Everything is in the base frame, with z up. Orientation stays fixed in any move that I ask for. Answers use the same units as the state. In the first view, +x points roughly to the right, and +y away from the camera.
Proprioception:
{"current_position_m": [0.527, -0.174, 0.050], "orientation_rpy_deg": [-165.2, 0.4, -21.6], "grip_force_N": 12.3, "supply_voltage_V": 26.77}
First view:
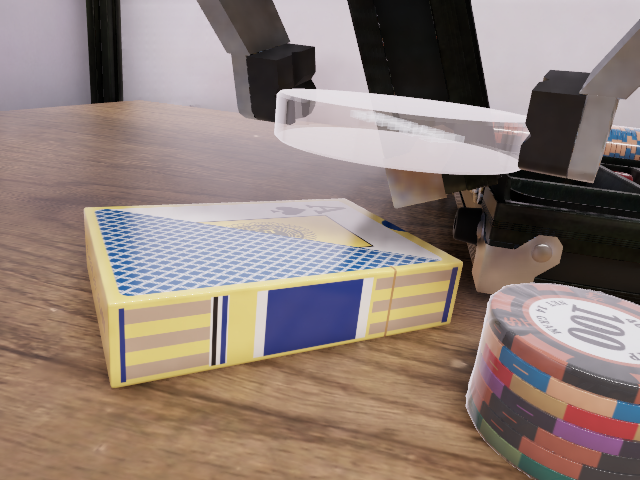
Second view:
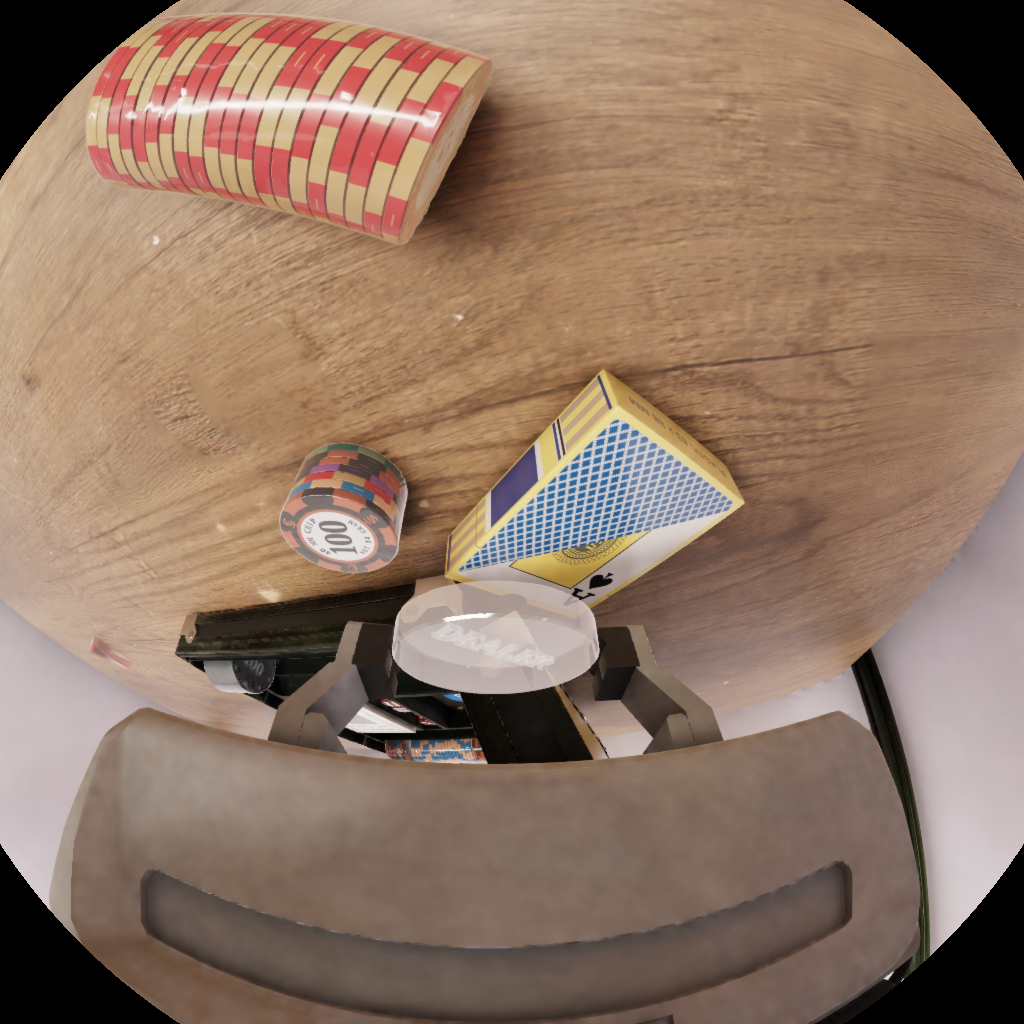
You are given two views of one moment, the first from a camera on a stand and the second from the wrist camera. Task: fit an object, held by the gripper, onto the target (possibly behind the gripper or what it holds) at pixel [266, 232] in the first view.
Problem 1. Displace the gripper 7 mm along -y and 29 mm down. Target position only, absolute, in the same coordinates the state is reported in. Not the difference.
[0.527, -0.181, 0.021]
